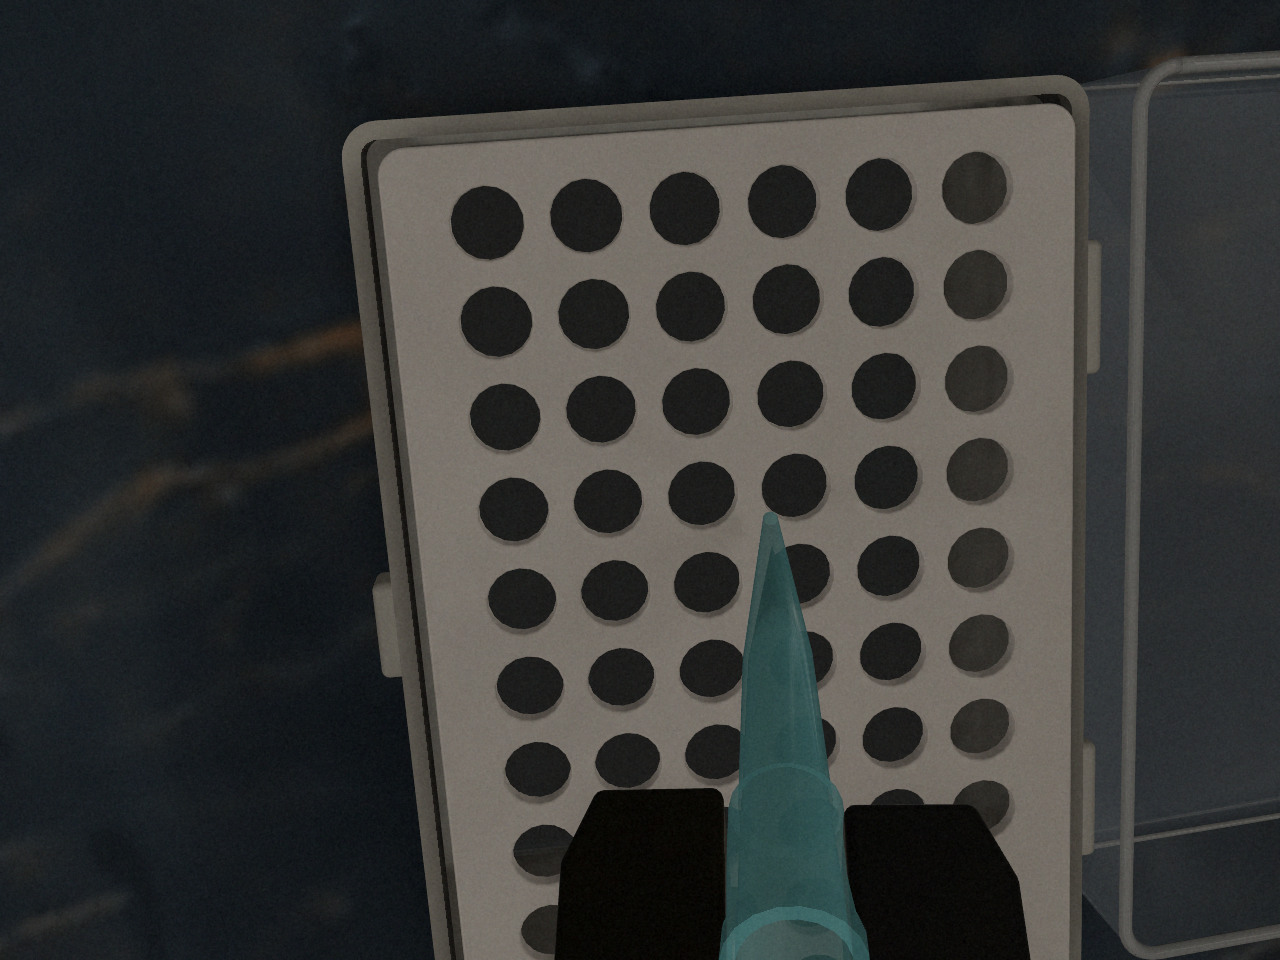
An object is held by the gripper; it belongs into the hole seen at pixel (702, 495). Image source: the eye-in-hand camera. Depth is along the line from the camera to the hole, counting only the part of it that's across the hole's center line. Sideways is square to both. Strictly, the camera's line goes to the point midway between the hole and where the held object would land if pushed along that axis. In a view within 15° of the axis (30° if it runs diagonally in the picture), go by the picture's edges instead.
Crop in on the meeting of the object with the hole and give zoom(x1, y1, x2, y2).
zoom(640, 400, 930, 690)
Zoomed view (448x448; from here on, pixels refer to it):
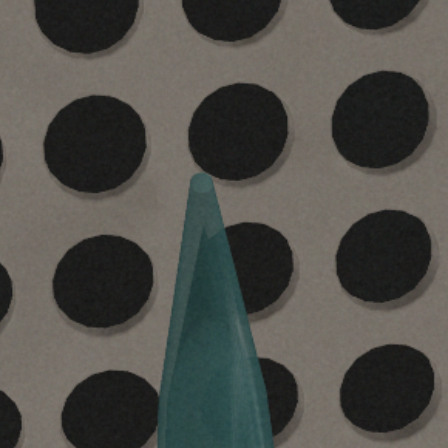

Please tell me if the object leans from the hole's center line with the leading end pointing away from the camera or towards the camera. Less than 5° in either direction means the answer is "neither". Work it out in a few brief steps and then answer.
Leading end at (201, 182)
30 mm back along its center line: (212, 390)
If it were straight, that would be at (293, 316)
The difference has a component of 26.0 px away from the camera
At about 16.33 px/mm, that's 26.0 / 16.33 = 1.6 mm
Its rear end leans asin(1.6 / 30) = 3° that way, so its leading end points towards the camera
Final answer: neither

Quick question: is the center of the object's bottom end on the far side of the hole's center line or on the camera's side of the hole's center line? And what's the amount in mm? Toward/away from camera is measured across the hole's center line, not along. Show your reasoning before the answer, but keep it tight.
Leading end at (201, 182), hole at (97, 148)
Gap along the axis ≈ 4.1 mm
Pushed straight in, it lands at (191, 168)
Its miss has a component of 66.0 px away from the camera
Scale that way ≈ 13.21 px/mm
Offset = 66.0 / 13.21 = 5.0 mm
Final answer: 5.0 mm to the far side

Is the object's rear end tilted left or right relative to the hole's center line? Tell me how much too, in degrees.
12° left

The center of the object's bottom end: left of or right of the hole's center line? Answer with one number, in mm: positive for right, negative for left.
5.1

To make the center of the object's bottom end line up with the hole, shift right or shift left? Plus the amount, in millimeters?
5.1 mm left

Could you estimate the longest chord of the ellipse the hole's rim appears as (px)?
107

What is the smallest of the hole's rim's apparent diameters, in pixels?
102

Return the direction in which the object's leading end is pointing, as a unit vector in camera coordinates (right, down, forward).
[0.07, -0.37, 0.93]

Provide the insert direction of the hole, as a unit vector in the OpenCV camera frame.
[-0.08, -0.23, 0.97]

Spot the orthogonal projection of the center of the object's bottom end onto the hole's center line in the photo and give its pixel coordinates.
(104, 162)
